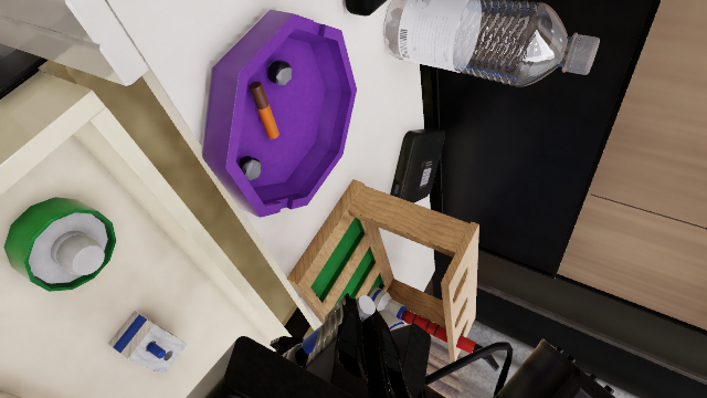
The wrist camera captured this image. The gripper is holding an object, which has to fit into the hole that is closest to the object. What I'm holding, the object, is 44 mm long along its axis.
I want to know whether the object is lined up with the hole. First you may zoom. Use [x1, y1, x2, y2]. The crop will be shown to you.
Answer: [230, 278, 350, 398]
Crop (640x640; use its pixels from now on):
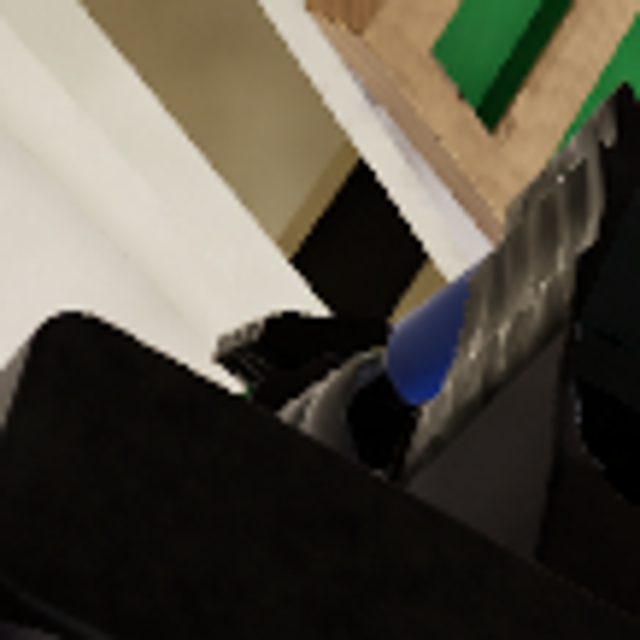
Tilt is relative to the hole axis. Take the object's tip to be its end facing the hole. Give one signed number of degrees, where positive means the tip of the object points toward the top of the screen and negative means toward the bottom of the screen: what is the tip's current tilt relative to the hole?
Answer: -9
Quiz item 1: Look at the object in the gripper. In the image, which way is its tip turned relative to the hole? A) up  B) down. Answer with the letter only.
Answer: B
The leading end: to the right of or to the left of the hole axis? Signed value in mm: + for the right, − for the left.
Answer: -2
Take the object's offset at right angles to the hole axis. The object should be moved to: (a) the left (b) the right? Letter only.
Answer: b
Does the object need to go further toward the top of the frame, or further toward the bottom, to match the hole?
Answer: Further toward the bottom
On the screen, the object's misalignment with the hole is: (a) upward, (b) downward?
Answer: (a) upward
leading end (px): [422, 366]
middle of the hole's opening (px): [403, 419]
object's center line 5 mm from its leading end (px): [453, 343]
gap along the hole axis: 10 mm
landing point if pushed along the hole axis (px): [380, 395]
